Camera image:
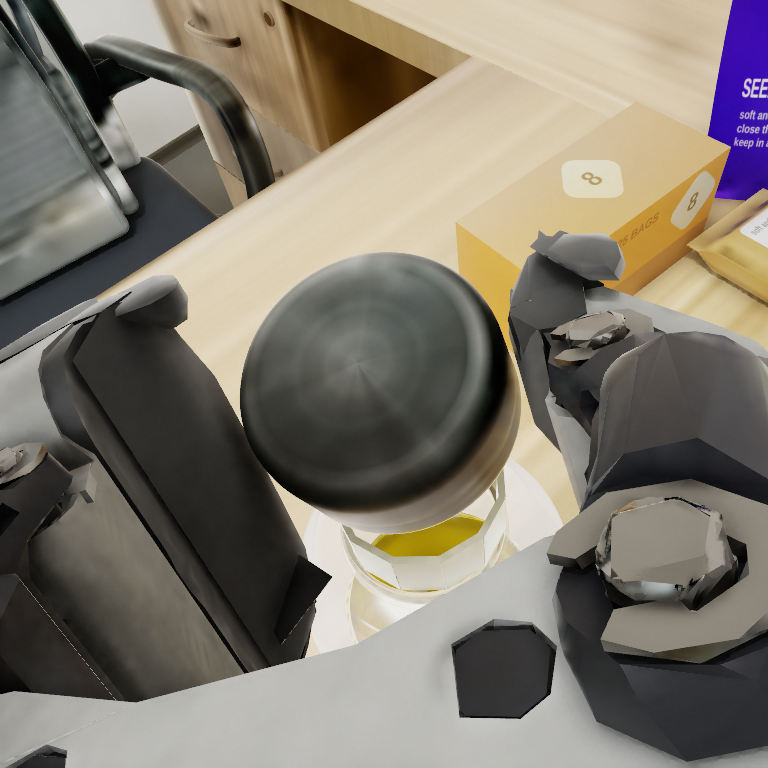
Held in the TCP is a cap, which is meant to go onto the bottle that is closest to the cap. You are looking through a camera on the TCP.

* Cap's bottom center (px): (397, 411)
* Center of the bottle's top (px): (416, 478)
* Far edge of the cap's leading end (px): (370, 311)
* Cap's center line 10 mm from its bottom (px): (378, 388)
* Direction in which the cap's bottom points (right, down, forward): [0.31, 0.39, 0.87]
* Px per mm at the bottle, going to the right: 5.0
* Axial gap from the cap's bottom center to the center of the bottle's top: 26.1 mm
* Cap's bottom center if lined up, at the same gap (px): (400, 409)
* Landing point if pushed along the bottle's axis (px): (413, 480)
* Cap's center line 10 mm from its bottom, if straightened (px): (389, 377)
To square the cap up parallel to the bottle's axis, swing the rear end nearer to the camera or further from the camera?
Further
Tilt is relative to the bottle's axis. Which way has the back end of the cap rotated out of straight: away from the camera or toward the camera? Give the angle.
Toward the camera, 8.2°
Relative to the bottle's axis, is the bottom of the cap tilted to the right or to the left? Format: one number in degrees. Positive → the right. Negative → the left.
+11.5
